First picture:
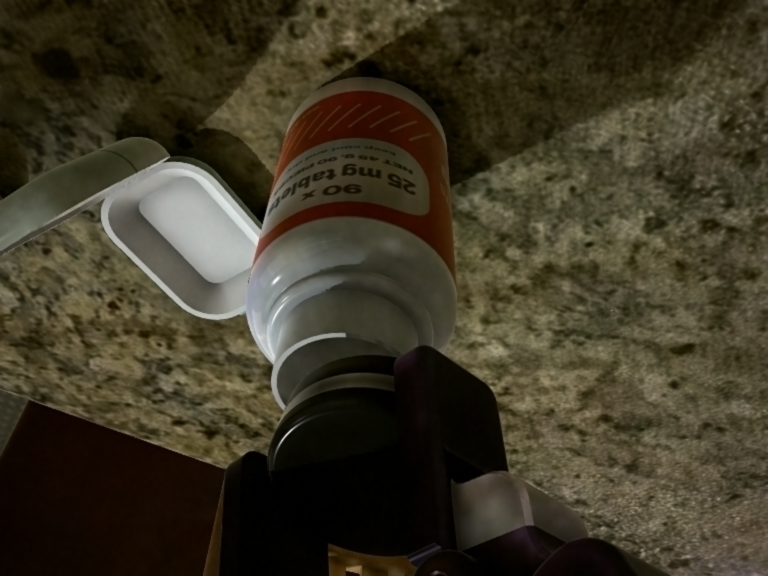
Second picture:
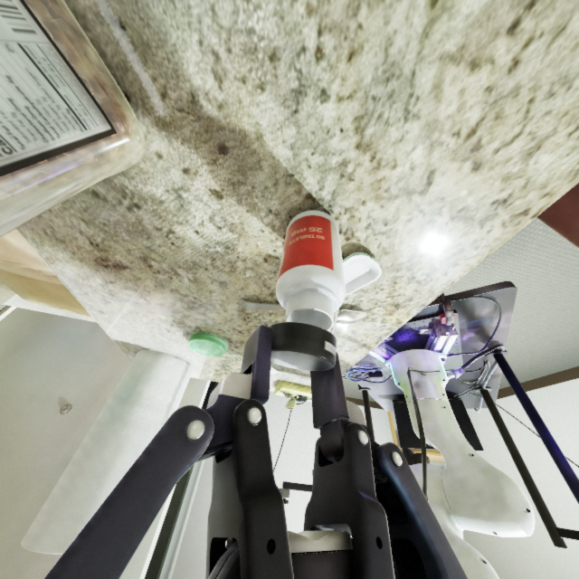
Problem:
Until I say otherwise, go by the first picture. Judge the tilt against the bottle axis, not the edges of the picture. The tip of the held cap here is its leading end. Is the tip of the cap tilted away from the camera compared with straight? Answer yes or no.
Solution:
yes
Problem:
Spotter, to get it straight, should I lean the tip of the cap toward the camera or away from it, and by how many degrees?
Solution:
Toward the camera, 6°
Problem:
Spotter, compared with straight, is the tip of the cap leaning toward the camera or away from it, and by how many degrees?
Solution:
Away from the camera, 6°
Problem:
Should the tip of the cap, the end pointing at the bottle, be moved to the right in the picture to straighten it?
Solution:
No
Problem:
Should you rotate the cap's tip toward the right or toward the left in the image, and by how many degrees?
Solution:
Toward the left, 8°
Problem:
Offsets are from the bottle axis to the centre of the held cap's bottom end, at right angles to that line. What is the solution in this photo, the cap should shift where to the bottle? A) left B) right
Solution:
A
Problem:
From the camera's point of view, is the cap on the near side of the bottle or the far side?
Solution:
The near side.
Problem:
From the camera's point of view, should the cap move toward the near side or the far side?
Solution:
Toward the far side.
